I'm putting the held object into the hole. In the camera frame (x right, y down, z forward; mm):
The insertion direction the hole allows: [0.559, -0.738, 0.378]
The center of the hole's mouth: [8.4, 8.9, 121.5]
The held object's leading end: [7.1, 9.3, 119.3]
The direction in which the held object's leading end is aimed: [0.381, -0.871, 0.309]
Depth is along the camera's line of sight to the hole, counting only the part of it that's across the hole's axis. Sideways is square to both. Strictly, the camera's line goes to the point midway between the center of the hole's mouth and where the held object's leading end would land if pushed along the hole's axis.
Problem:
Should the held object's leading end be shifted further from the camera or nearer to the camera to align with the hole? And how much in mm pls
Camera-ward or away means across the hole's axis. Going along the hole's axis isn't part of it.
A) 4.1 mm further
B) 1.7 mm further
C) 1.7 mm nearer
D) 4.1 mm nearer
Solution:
B

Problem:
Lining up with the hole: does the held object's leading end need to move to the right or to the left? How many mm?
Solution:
Right, 0.7 mm

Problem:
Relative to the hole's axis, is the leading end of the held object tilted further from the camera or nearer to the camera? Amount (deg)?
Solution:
Nearer, 5°

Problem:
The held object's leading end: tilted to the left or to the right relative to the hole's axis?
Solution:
Left
